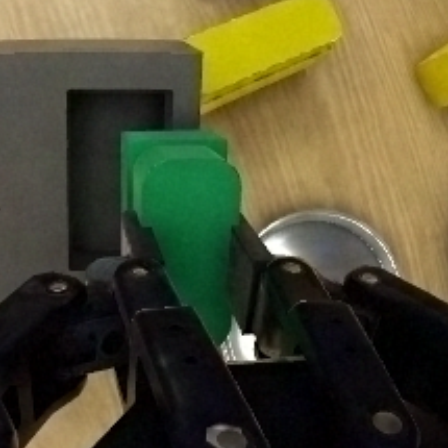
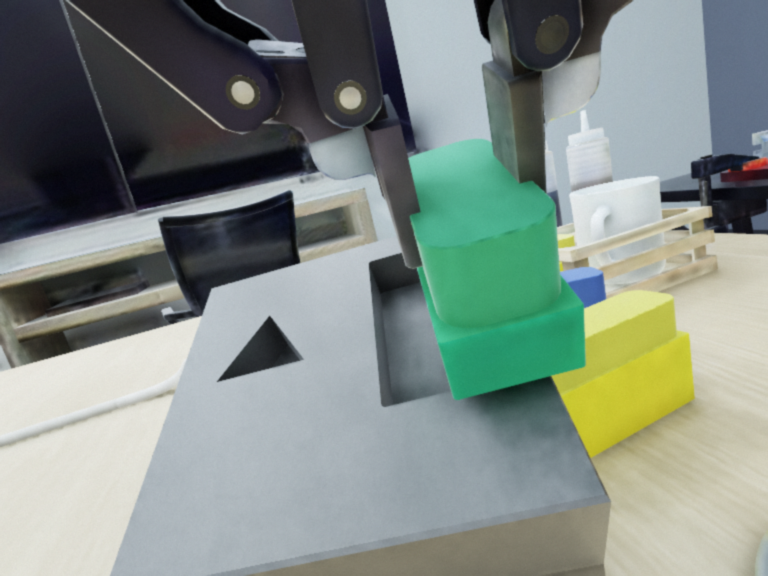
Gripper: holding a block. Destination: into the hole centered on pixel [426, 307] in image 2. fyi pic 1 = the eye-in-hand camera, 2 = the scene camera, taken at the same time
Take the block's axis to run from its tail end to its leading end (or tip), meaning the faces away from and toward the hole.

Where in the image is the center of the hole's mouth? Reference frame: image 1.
[118, 184]

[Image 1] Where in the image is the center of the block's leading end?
[166, 220]

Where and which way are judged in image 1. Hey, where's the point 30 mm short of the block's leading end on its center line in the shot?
[183, 251]

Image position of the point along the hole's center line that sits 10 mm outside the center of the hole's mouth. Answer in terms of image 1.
[121, 195]

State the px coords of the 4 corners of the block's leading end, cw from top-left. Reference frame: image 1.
[120, 131], [213, 130], [206, 301], [122, 304]

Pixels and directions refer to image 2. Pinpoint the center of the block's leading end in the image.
[483, 305]

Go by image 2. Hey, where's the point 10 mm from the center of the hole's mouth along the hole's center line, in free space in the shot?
[419, 285]

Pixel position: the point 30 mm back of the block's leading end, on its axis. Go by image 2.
[465, 213]

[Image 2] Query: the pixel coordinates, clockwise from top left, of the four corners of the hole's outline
[368, 261], [457, 236], [512, 376], [381, 407]

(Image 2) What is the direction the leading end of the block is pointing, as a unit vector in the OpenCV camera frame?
[0.27, 0.79, 0.54]

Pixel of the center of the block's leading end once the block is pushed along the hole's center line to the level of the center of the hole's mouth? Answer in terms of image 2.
[485, 318]

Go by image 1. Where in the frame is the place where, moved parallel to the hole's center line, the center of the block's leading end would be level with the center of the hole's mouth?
[164, 214]

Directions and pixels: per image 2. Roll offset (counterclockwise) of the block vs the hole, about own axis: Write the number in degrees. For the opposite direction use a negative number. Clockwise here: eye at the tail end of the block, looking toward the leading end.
2

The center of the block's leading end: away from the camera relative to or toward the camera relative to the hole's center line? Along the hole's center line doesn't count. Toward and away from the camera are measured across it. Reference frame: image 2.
Toward

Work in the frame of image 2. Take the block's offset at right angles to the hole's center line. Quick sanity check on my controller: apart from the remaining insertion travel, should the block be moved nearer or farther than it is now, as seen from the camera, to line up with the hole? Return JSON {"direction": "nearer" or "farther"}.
{"direction": "farther"}

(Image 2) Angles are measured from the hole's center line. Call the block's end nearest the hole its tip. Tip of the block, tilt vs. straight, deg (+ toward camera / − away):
6°

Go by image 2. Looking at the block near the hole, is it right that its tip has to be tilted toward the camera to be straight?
No

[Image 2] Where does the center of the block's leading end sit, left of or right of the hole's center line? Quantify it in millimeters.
Right, 17.0 mm

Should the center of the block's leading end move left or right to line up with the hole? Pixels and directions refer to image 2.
Left
